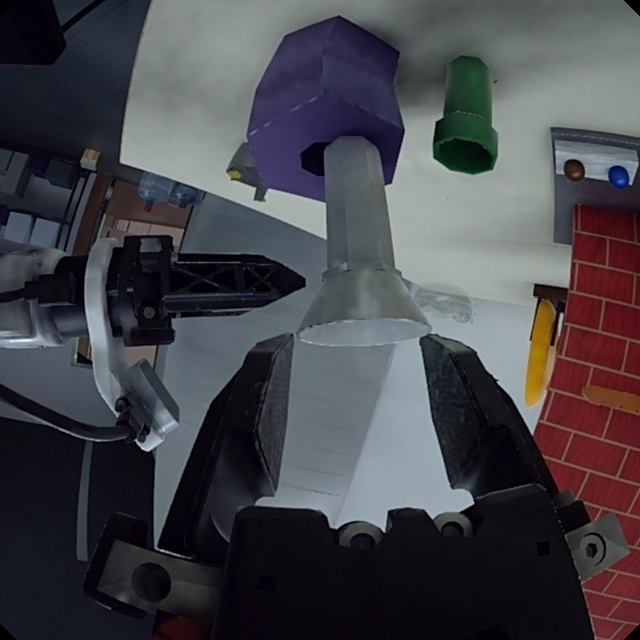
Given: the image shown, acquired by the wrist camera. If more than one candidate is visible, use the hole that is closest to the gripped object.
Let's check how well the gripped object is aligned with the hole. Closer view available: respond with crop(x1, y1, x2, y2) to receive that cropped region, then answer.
crop(220, 50, 520, 350)
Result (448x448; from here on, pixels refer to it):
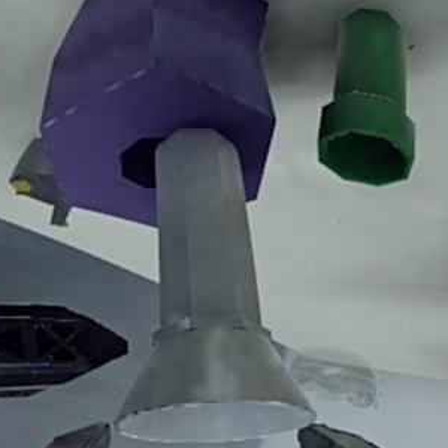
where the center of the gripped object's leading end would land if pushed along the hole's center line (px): x=194, y=150

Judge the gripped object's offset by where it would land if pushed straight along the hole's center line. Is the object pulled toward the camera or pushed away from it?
pulled

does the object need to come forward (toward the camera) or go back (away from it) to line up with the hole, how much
back, 5 mm
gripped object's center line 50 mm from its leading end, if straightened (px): x=206, y=309
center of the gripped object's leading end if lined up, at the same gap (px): x=159, y=167
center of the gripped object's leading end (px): x=195, y=153
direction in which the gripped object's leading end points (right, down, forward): [-0.01, -0.97, 0.24]

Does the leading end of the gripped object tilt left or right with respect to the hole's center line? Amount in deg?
0°

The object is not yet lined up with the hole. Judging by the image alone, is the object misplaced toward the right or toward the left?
Toward the right
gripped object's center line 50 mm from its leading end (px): x=208, y=307
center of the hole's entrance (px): x=159, y=164

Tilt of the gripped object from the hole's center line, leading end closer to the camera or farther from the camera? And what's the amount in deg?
farther, 1°

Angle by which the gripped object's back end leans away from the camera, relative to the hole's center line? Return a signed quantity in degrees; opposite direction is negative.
-1
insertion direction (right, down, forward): [-0.01, -0.98, 0.21]
